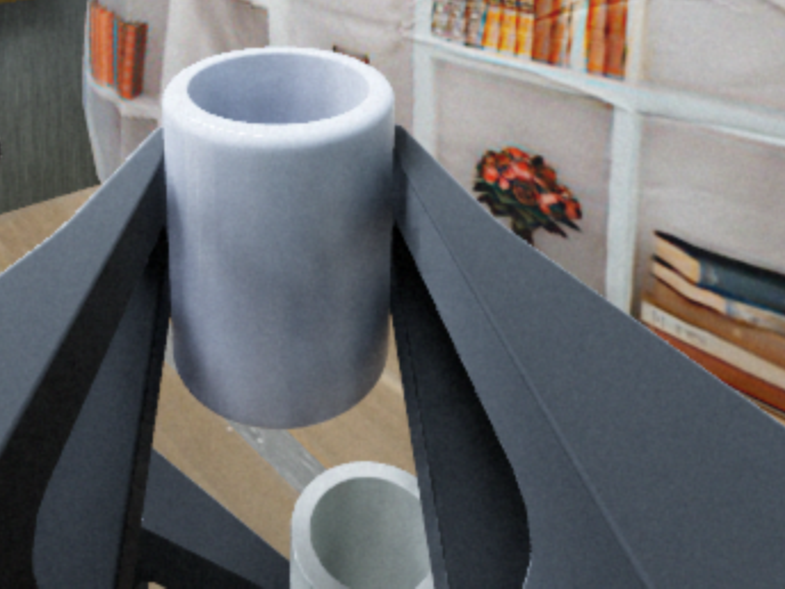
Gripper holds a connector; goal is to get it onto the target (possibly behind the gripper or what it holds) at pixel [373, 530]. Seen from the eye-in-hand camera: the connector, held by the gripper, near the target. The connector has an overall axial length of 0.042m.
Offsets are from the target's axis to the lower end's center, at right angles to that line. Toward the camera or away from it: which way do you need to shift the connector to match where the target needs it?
Toward

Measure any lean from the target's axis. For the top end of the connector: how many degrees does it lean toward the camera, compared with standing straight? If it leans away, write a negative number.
+6°

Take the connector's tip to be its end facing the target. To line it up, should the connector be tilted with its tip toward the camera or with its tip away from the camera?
Tilt it 6° with its tip toward the camera.

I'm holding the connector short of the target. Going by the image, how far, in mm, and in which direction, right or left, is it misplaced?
14 mm, left

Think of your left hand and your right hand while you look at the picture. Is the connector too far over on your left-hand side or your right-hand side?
It's too far over on the left-hand side.

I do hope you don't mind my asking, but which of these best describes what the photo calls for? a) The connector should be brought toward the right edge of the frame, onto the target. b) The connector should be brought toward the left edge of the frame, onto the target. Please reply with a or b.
a
